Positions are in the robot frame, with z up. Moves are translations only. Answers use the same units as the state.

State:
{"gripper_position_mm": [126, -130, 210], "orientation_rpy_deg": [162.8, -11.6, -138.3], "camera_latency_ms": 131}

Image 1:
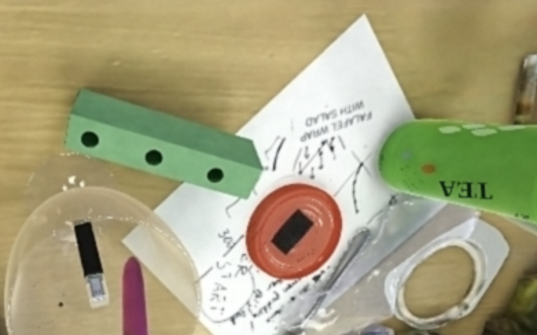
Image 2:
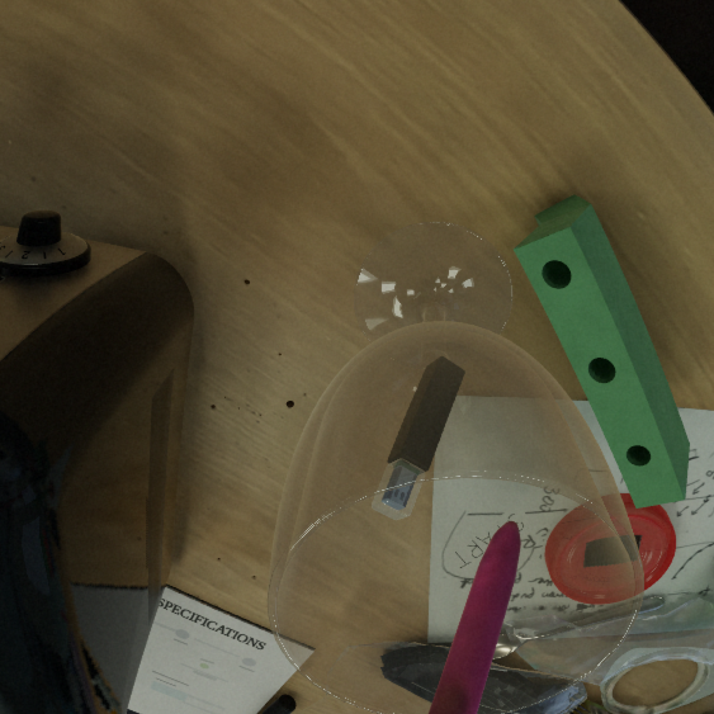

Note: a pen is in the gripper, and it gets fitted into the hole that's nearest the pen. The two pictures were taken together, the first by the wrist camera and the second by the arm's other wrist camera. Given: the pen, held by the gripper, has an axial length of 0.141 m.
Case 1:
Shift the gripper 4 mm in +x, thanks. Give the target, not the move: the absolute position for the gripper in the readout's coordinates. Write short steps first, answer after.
Now at [126, -130, 210]
Move by [4, 0, 0]
x: 126 + 4 = 130
y: -130 + 0 = -130
z: 210 + 0 = 210
=> [130, -130, 210]
